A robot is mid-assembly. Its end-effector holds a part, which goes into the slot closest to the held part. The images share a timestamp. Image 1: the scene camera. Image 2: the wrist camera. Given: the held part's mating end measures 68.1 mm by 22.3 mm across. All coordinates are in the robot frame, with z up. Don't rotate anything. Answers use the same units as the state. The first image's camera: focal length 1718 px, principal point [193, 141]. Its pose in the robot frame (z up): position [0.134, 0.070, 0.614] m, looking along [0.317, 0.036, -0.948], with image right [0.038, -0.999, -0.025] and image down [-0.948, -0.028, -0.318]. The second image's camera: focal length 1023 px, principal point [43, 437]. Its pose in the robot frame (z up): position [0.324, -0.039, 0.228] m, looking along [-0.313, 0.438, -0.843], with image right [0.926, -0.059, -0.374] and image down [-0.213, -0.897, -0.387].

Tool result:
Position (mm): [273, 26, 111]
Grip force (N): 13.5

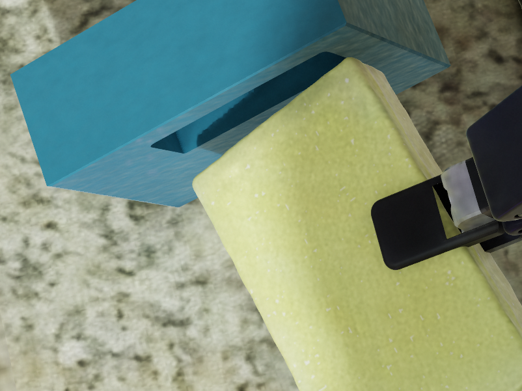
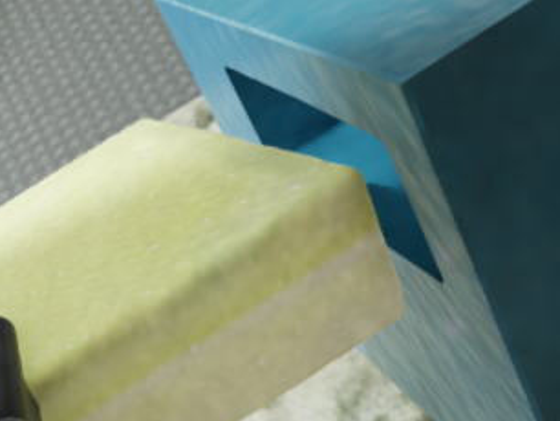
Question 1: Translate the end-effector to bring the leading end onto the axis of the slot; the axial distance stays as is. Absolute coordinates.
[271, 32, 103]
